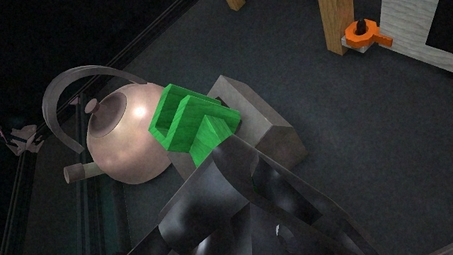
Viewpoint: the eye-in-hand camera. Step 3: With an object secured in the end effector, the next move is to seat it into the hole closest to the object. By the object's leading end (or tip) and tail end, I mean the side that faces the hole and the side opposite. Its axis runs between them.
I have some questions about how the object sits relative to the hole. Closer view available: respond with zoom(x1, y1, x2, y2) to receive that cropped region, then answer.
zoom(110, 10, 300, 200)
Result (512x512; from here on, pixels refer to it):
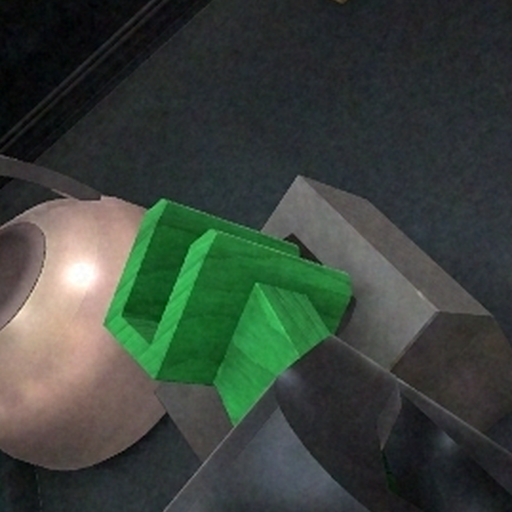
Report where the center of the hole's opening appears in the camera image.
[284, 319]
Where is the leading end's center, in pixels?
[300, 317]
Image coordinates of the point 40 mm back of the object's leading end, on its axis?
[152, 283]
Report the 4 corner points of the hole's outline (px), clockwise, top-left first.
[288, 227], [362, 305], [280, 410], [218, 330]
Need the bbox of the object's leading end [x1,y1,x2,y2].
[249, 244, 359, 395]
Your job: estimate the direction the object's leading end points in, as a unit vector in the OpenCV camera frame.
[0.67, 0.16, 0.72]
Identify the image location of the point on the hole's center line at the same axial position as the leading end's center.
[274, 318]
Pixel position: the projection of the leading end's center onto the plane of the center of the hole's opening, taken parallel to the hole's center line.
[310, 317]
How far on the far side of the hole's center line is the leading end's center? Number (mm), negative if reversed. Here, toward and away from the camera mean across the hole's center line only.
-7.7
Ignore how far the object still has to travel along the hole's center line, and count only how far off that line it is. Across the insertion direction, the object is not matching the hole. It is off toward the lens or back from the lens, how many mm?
Toward the lens, 7.7 mm.
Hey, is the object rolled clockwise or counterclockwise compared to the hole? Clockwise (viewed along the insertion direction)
counterclockwise
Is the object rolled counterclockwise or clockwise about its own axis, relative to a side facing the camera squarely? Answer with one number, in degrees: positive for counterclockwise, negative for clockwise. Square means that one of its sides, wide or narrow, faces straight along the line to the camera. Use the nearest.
-16
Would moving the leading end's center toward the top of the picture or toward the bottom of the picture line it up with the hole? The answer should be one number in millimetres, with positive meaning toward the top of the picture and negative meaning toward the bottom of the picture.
-0.6
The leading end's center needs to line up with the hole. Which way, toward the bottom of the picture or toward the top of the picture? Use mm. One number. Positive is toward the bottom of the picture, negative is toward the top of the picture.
0.6
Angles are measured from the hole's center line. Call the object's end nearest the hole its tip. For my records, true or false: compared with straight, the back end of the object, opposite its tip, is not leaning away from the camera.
False
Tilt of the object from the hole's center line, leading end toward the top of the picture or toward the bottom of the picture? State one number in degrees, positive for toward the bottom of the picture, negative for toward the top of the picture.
7
